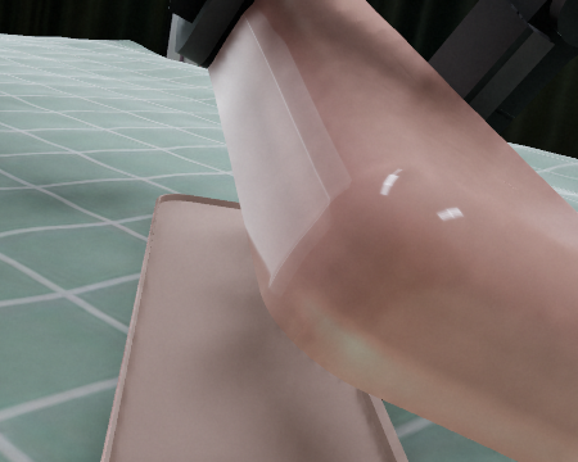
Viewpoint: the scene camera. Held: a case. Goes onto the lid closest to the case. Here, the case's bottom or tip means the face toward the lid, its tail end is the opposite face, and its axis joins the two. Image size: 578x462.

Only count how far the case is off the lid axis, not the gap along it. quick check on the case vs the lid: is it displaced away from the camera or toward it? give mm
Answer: away from the camera, 2.9 mm
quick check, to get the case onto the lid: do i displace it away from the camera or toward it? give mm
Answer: toward the camera, 2.9 mm
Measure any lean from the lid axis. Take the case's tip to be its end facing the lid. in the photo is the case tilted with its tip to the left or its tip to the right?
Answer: left
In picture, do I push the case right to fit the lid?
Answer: No
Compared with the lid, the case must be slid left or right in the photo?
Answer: Left
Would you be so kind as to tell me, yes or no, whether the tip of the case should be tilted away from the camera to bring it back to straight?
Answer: No
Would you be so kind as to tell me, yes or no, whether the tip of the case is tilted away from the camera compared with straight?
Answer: Yes
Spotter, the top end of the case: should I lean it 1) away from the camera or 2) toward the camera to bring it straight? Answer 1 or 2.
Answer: 1
